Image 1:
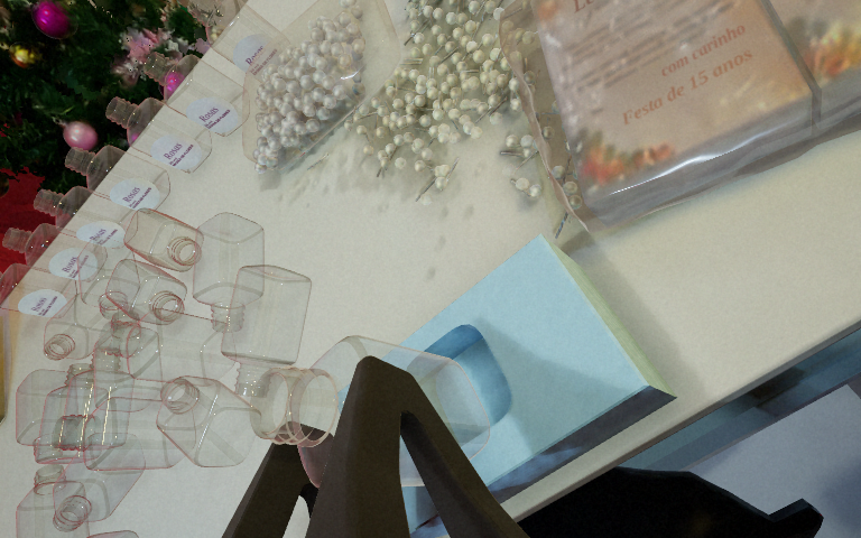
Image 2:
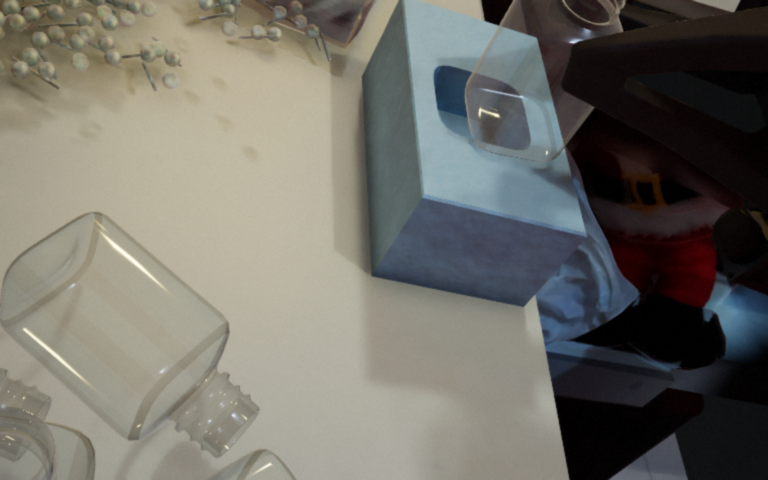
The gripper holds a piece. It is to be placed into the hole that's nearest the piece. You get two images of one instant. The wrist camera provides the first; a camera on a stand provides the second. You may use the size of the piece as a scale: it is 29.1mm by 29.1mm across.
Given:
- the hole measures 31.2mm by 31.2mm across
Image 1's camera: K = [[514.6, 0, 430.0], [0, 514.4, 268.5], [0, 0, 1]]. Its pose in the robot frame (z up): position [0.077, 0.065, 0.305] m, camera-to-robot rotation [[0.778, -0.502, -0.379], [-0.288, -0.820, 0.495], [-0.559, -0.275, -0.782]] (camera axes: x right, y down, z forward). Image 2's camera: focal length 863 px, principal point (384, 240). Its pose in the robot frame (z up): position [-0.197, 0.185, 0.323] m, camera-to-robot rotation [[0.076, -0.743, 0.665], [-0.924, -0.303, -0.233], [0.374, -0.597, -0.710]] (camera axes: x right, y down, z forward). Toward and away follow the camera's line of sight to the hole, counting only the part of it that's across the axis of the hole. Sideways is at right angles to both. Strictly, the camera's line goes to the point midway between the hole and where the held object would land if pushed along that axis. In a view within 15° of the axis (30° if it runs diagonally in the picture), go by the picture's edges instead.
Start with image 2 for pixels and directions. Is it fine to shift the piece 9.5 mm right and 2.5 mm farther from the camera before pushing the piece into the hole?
Not yet. That move goes the wrong way. Swing the piece's tail end 5 deg farther from the camera, pivoting on its leading end. Turn it 2 deg clockwise, as seen from its tail end. Move the piece 9.5 mm left and 2.5 mm farther from the camera. Then slide it straight in.
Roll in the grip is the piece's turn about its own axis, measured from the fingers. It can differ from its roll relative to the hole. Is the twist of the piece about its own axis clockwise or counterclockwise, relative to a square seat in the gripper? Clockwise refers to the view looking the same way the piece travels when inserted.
counterclockwise
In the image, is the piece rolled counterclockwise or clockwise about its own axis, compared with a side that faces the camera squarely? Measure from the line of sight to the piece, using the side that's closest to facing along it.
counterclockwise
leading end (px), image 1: (444, 420)
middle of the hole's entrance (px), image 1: (454, 387)
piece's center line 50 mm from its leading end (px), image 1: (304, 406)
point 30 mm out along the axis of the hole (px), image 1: (390, 375)
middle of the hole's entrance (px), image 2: (482, 107)
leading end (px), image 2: (507, 125)
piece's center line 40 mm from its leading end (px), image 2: (573, 25)
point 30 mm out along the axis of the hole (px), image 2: (531, 30)
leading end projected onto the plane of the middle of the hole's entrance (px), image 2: (505, 128)
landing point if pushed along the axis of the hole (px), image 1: (446, 420)
